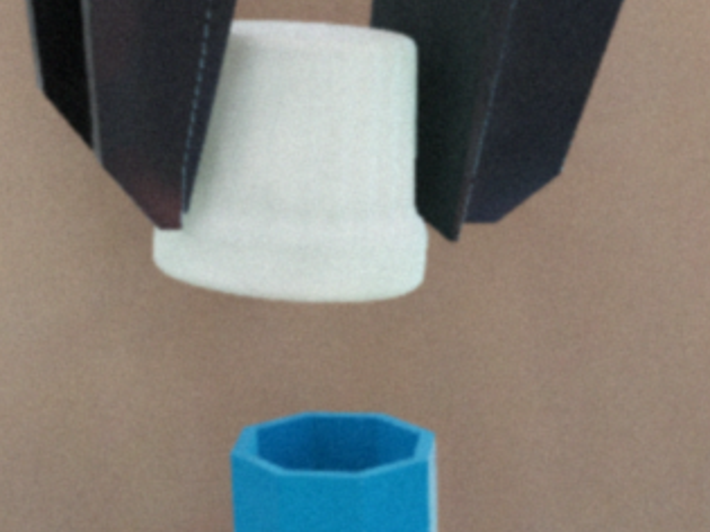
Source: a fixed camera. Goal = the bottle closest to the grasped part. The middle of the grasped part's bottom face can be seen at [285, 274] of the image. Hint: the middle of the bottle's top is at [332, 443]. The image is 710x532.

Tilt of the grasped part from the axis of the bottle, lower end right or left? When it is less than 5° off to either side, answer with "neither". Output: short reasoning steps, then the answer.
Lower end at [285, 274]
20 mm back along its center line: [302, 70]
If it were straight, that would be at [277, 71]
The difference has a component of 25.1 px right
At about 10.7 px/mm, that's 25.1 / 10.7 = 2.3 mm
Its upper end leans asin(2.3 / 20) = 7° that way, so its lower end points left
Final answer: Left
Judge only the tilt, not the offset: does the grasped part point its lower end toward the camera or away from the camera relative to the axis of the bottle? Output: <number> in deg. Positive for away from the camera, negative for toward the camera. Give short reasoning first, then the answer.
Lower end at [285, 274]
20 mm back along its center line: [302, 70]
If it were straight, that would be at [277, 71]
The difference has a component of 1.5 px away from the camera
At about 1.63 px/mm, that's 1.5 / 1.63 = 0.9 mm
Its upper end leans asin(0.9 / 20) = 3° that way, so its lower end points toward the camera
Final answer: -3
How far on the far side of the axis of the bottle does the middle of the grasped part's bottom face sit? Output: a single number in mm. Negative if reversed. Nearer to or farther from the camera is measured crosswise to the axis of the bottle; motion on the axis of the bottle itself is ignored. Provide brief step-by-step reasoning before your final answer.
Lower end at [285, 274], bottle at [332, 443]
Gap along the axis ≈ 18.3 mm
Pushed straight on, it lands at [293, 451]
Its miss has a component of 8.0 px toward the camera
Scale that way ≈ 3.36 px/mm
Offset = 8.0 / 3.36 = 2.4 mm
Final answer: -2.4
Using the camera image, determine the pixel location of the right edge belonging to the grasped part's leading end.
[422, 285]
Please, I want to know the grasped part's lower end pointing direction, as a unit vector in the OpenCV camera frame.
[-0.04, 0.98, 0.21]
